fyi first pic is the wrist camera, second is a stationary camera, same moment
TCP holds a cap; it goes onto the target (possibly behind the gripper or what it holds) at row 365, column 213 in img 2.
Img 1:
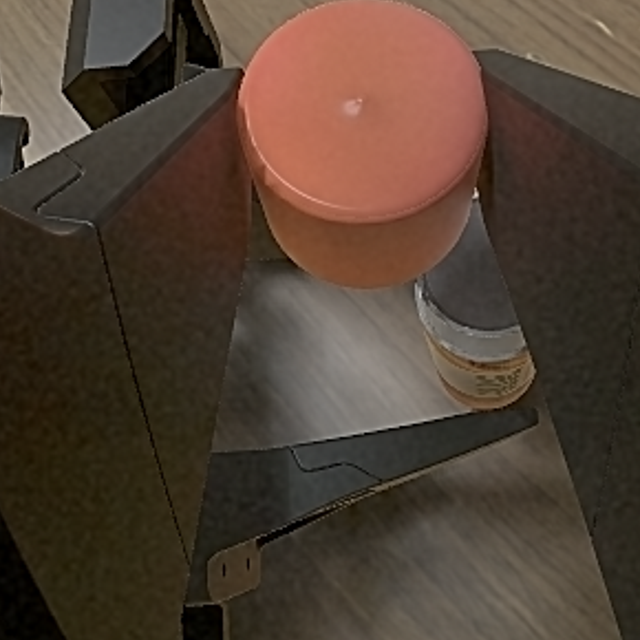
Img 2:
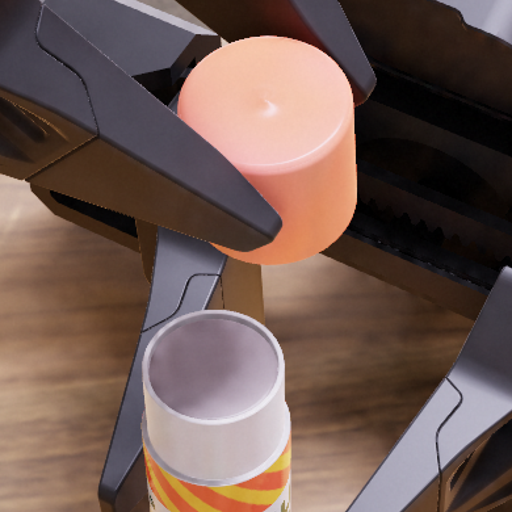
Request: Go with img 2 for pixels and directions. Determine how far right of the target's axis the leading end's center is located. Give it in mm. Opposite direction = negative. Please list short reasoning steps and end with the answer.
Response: Leading end at (273, 195), target at (213, 365)
Gap along the axis ≈ 30.3 mm
Pushed straight on, it lands at (274, 309)
Its miss has a component of 62.9 px right
Scale that way ≈ 5.74 px/mm
Offset = 62.9 / 5.74 = 11.0 mm
Answer: +11.0
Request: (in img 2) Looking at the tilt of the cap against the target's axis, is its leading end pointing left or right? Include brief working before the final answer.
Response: Leading end at (273, 195)
20 mm back along its center line: (266, 120)
If it were straight, that would be at (272, 110)
The difference has a component of 6.5 px left
At about 6.47 px/mm, that's 6.5 / 6.47 = 1.0 mm
Its top leans asin(1.0 / 20) = 3° that way, so its leading end points right
Answer: Right
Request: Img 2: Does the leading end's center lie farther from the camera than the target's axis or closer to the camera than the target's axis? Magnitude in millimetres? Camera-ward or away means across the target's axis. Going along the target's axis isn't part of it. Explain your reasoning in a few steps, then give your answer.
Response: Img 2: leading end at (273, 195), target at (213, 365)
Img 1: leading end at (367, 188), target at (490, 261)
Let g be the gap along the axis, d the offset away from img 2's camera, and s the offset to the right in img 2
s ≈ 11.0 mm
In img 2 it looks 27.2 mm out along the axis: 0.59 g + 0.81 d - 0.02 s = 27.2
In img 1 it looks 9.3 mm out along the axis: 0.28 g - 0.61 d + 0.74 s = 9.3
Solving: g = 30.1 mm, d = 11.9 mm
Answer: Farther, 11.9 mm
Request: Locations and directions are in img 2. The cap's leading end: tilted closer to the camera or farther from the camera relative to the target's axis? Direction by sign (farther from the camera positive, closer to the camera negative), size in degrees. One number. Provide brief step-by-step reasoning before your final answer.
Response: If it were straight, the cap would be seen about 41° from end-on
It's seen about 36° from end-on
Its top leans 41 - 36 = 5° closer to the camera, so its leading end points farther from the camera
Answer: +5
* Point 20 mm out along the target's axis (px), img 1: (491, 222)
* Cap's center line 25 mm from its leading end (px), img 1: (362, 98)
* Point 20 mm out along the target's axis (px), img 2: (209, 293)
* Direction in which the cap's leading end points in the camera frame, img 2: [0.03, 0.51, 0.86]
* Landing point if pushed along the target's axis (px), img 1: (391, 254)
